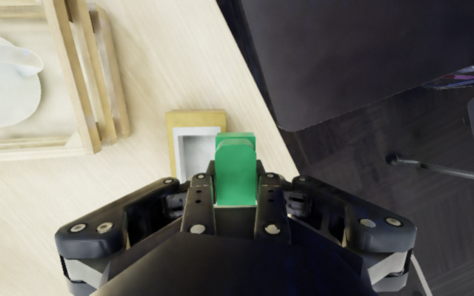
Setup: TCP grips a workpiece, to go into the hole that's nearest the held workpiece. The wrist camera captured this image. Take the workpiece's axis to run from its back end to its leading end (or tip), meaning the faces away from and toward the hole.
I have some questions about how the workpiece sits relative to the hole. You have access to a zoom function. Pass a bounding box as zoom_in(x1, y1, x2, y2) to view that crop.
zoom_in(120, 100, 290, 270)
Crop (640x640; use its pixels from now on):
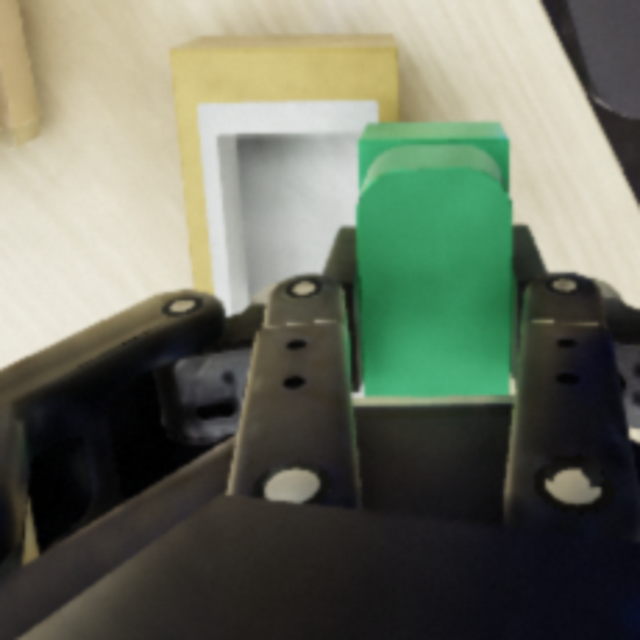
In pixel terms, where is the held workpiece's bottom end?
(435, 252)
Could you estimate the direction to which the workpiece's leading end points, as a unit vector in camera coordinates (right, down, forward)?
[-0.01, -0.25, 0.97]
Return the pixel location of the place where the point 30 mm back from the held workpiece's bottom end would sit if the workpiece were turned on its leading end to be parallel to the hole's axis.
(448, 307)
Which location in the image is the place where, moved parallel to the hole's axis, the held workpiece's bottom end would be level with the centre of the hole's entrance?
(433, 245)
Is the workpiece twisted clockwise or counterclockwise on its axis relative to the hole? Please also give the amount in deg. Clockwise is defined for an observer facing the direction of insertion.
counterclockwise, 1°
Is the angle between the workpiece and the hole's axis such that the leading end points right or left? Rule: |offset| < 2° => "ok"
right
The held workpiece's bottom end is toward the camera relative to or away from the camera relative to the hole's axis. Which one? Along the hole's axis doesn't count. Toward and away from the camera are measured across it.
toward
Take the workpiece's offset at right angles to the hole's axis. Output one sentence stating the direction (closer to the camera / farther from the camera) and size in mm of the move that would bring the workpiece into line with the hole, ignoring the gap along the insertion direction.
Move it 4.6 mm farther from the camera.
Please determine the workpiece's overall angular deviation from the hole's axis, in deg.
5°
